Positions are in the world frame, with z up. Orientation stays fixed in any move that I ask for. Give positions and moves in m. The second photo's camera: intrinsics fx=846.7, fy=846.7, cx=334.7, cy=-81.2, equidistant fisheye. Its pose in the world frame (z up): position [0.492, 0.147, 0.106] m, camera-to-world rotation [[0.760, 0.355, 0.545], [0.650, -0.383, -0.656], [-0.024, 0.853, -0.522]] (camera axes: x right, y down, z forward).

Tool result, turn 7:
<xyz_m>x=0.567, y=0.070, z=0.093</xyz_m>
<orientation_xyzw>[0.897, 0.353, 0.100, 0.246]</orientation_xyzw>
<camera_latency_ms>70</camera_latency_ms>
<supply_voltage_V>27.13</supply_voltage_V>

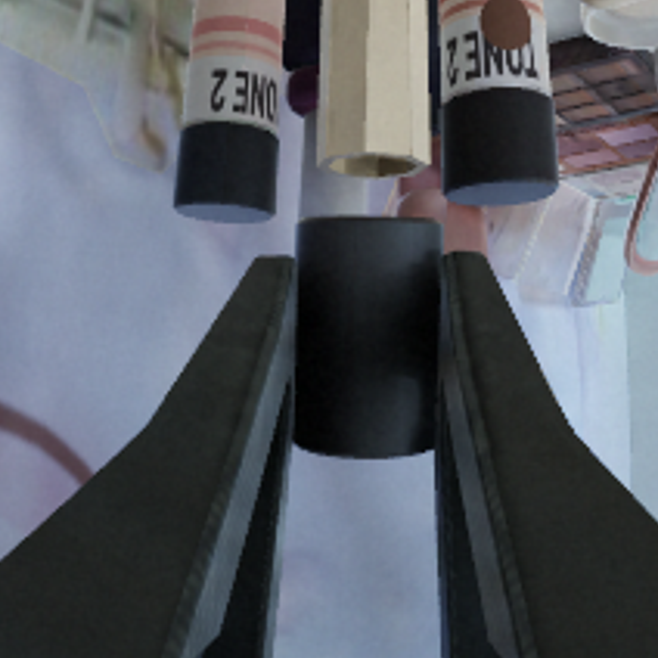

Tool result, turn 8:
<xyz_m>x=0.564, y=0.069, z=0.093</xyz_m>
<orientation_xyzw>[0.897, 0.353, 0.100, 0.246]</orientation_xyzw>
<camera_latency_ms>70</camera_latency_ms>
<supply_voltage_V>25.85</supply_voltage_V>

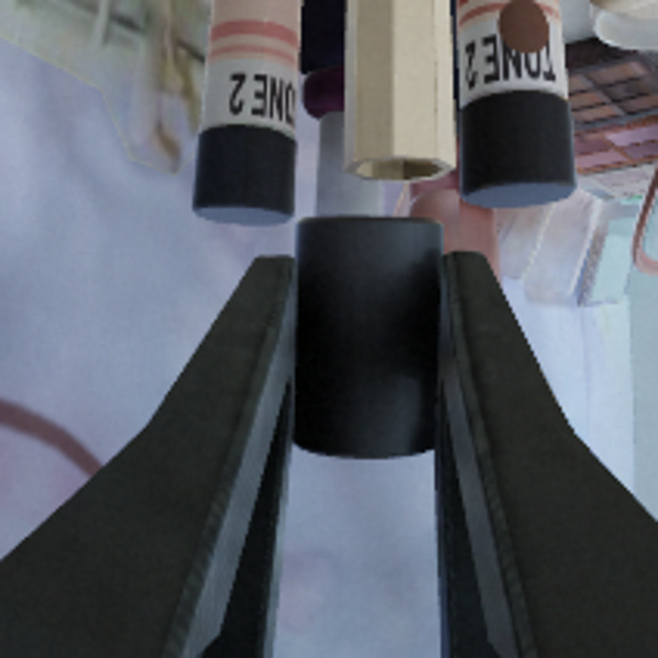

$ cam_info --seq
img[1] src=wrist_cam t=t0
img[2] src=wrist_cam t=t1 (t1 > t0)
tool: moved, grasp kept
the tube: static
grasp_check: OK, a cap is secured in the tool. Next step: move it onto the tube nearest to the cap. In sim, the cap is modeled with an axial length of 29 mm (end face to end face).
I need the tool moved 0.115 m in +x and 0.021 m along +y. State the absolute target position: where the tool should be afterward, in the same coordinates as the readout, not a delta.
x=0.679, y=0.090, z=0.093
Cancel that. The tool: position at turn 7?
x=0.567, y=0.070, z=0.093
